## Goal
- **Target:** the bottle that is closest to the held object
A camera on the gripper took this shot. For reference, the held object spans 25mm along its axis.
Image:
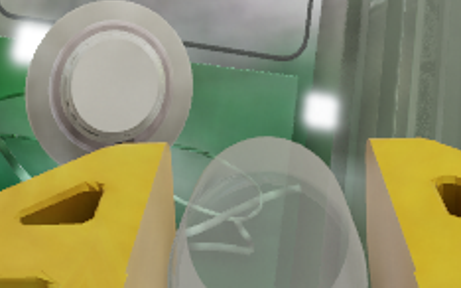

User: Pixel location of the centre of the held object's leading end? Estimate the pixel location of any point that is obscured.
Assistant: (267, 226)

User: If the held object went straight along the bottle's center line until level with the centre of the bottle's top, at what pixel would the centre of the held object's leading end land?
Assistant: (232, 198)

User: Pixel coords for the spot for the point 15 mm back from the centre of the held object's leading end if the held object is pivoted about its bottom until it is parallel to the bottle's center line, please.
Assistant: (291, 244)

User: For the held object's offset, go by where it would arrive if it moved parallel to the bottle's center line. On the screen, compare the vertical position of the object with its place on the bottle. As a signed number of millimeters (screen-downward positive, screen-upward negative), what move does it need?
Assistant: -14 mm

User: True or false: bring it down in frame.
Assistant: False

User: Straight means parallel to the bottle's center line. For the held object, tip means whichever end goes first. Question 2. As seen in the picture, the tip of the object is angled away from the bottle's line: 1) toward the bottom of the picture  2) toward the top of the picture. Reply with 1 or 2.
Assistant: 2

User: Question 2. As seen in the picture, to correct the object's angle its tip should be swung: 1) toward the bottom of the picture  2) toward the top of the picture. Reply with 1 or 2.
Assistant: 1

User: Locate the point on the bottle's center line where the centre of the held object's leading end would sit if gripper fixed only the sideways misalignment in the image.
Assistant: (116, 79)

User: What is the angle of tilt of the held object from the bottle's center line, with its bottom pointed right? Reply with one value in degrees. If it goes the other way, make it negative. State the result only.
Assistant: 8.0

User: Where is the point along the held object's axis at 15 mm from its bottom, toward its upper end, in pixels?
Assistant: (267, 256)

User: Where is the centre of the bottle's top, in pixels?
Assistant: (114, 84)

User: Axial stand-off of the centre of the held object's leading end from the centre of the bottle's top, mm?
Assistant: Hard to tell from nearly end-on: about 21 to 38 mm. A side view would help.
